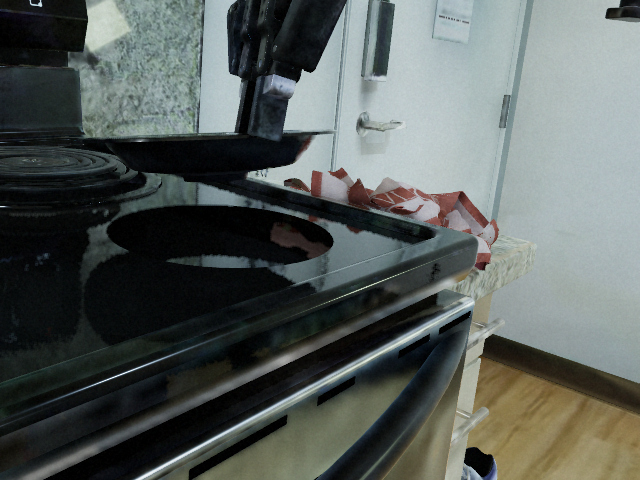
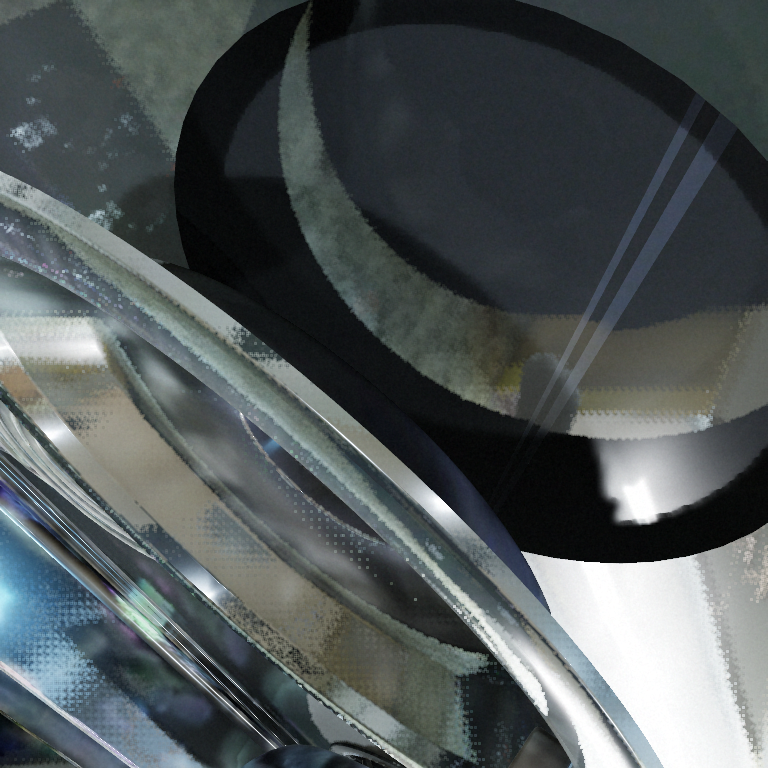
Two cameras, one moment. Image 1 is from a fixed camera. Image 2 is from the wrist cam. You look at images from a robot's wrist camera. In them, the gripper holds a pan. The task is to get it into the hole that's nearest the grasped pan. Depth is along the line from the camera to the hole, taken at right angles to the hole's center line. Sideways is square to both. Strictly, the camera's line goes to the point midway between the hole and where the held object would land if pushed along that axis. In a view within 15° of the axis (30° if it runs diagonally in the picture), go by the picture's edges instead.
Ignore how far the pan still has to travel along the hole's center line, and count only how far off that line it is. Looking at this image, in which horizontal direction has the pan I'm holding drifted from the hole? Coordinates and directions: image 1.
To the left.
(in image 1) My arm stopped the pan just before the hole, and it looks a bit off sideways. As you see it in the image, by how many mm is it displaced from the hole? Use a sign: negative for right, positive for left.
+7.2 mm
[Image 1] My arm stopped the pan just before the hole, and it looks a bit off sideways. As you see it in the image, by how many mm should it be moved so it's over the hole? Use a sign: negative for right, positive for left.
-7.2 mm
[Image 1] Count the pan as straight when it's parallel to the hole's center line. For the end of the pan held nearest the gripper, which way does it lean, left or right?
left
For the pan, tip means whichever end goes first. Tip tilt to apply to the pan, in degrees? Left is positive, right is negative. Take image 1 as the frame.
+6°
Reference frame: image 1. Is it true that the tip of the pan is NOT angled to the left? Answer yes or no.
yes
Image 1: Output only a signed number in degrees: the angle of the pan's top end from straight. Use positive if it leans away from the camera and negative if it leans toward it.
6
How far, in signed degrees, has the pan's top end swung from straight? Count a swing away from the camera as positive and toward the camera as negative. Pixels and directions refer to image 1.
+6°
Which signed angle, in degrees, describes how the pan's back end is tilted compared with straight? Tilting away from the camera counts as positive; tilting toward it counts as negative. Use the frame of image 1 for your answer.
+6°
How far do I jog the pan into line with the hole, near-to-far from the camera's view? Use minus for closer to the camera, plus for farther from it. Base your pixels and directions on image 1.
-9.9 mm
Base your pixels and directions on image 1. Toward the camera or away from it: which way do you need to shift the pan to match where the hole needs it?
Toward
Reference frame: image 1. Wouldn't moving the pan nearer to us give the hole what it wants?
Yes
